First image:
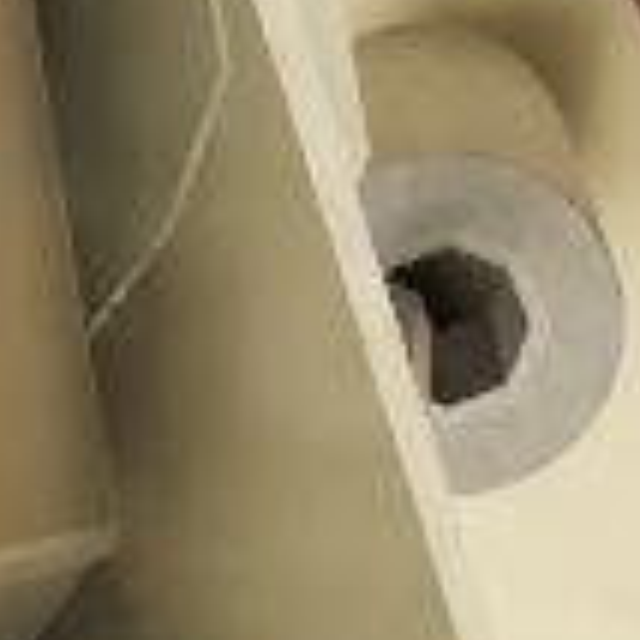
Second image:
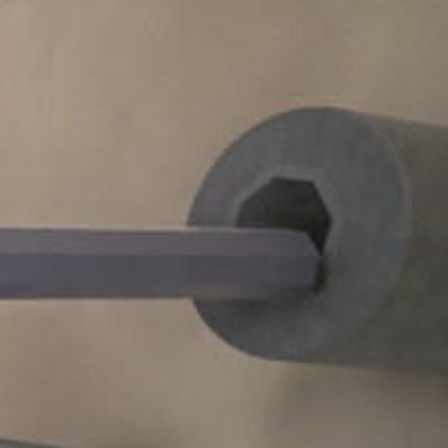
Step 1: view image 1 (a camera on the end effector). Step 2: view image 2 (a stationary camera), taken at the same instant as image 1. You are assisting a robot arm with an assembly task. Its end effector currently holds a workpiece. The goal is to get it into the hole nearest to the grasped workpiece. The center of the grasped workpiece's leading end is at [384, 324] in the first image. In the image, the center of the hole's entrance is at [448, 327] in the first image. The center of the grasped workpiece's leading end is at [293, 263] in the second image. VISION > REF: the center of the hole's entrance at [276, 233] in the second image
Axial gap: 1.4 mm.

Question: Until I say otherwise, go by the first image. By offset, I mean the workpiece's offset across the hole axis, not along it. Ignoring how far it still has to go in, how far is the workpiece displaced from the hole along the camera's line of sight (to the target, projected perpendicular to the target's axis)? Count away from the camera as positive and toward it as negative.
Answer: -1.5 mm
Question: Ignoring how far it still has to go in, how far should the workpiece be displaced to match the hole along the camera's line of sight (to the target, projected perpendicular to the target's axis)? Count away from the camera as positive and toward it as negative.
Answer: +1.5 mm
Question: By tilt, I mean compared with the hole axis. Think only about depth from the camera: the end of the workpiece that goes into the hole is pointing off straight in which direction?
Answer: Away from the camera
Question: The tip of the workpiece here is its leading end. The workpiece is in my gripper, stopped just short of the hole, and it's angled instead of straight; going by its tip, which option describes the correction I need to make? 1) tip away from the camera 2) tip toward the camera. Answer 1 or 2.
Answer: 2
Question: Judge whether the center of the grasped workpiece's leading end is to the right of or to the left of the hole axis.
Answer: left
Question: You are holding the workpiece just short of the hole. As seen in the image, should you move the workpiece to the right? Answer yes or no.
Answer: Yes
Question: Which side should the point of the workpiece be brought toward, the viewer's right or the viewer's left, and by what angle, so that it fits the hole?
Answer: The viewer's left, 4°
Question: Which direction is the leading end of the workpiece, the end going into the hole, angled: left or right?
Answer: right
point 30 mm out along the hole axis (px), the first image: [479, 469]
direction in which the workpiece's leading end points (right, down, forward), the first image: [0.06, -0.03, 1.00]
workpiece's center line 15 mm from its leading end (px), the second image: [165, 262]
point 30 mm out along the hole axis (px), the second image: [19, 199]
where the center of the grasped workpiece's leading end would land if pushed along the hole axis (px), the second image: [304, 264]
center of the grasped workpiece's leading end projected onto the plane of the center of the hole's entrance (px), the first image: [383, 319]
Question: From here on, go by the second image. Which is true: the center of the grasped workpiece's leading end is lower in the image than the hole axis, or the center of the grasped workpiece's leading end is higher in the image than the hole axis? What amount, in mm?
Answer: 2.8 mm lower
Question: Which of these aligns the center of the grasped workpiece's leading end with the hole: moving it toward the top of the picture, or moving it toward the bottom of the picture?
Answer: up
